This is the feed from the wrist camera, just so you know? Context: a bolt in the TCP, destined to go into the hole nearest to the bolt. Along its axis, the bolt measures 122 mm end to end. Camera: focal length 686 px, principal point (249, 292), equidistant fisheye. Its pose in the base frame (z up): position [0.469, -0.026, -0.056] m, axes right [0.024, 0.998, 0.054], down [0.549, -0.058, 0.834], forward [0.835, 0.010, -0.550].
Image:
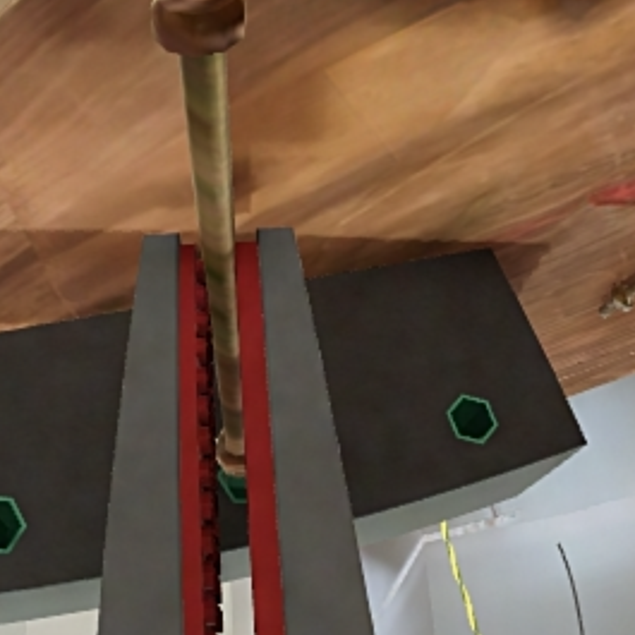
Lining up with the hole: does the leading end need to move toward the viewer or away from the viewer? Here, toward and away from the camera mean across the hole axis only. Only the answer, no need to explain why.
Away

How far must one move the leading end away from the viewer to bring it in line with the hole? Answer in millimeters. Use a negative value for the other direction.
2.2

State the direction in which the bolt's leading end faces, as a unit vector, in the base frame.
[1.00, -0.01, 0.01]

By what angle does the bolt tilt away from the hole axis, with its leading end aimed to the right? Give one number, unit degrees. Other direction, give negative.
6

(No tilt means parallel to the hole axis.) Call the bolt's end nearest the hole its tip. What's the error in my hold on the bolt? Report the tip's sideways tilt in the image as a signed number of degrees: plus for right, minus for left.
6°

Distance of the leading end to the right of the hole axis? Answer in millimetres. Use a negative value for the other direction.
-2.8

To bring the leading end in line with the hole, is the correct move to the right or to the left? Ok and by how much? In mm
2.8 mm right

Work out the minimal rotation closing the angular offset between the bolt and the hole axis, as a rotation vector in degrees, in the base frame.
[0, 1, -6]
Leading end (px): (239, 468)
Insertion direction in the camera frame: [-0.09, 0.55, 0.83]
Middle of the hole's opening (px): (248, 475)
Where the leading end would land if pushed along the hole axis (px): (235, 480)
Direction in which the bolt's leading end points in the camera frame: [0.02, 0.56, 0.83]
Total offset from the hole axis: 3.5 mm
